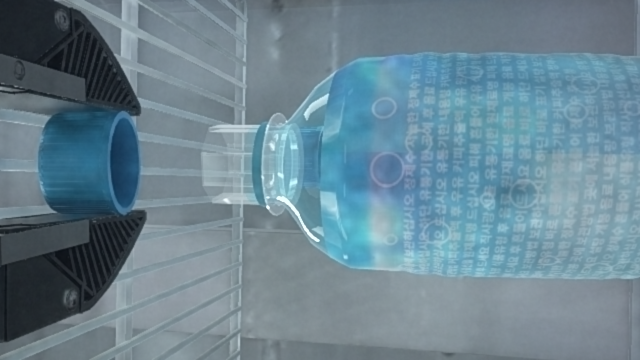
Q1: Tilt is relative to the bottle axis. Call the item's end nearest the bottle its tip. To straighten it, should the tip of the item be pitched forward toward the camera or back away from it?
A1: The tip should be pitched forward toward the camera.
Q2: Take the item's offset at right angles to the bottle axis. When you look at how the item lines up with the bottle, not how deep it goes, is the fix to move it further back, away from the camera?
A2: Yes
